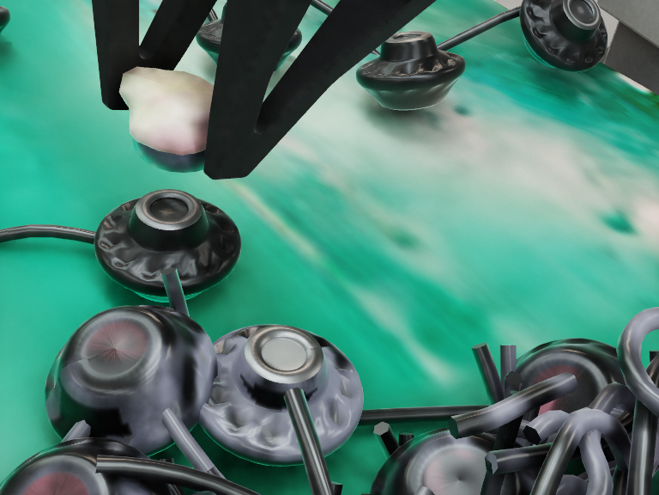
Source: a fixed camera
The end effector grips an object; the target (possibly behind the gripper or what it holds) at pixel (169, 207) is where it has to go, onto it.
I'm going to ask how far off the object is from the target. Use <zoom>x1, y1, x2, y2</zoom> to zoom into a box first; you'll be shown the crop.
<zoom>60, 60, 260, 260</zoom>
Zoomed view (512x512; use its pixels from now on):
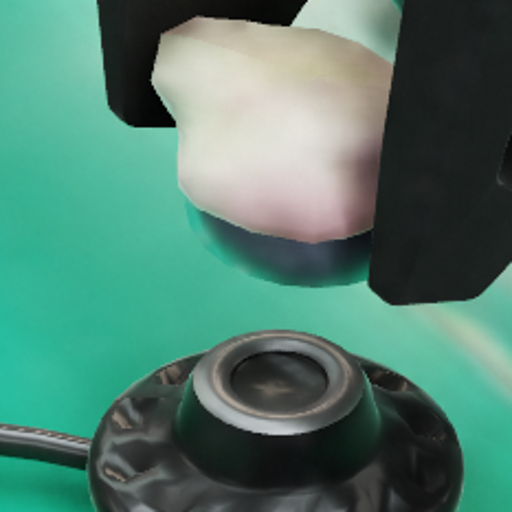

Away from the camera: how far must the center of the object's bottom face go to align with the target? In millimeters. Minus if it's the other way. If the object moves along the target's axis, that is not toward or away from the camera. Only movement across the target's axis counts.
-2.8

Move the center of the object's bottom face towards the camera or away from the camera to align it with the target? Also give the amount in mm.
Towards, 2.8 mm

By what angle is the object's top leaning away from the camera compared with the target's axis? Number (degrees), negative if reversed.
-5
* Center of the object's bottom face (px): (310, 207)
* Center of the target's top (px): (279, 375)
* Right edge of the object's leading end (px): (434, 211)
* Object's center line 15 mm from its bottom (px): (314, 87)
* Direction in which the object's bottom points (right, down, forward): [-0.13, 0.70, 0.70]
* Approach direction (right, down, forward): [-0.12, 0.76, 0.64]
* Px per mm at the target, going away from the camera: 5.9
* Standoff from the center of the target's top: 19.8 mm
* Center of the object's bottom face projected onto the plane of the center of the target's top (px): (307, 360)
